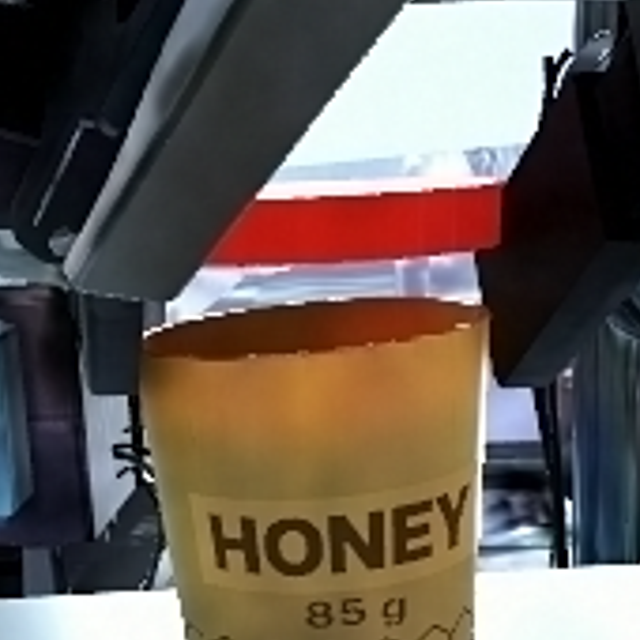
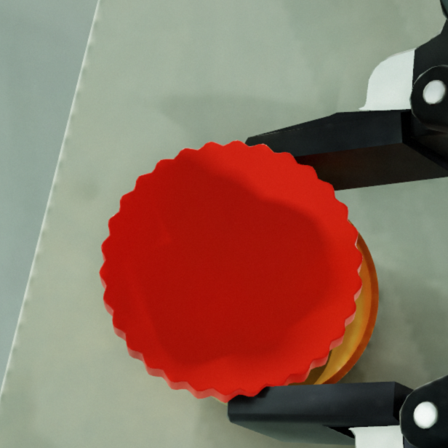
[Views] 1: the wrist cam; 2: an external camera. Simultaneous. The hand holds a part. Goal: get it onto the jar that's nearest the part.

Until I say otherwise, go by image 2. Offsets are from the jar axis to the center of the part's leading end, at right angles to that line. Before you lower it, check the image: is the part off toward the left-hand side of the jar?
Yes
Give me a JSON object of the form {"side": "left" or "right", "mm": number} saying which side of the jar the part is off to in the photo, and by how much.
{"side": "left", "mm": 7}
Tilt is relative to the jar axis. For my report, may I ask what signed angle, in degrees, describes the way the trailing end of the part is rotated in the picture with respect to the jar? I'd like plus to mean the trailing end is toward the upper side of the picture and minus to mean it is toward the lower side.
+3°
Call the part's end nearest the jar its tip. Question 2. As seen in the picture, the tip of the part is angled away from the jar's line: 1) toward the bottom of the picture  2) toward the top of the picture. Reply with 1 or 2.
1
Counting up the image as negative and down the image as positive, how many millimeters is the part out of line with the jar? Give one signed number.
-2 mm
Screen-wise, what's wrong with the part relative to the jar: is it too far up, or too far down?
It's too far up on the screen.
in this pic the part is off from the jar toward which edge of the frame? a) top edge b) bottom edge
a
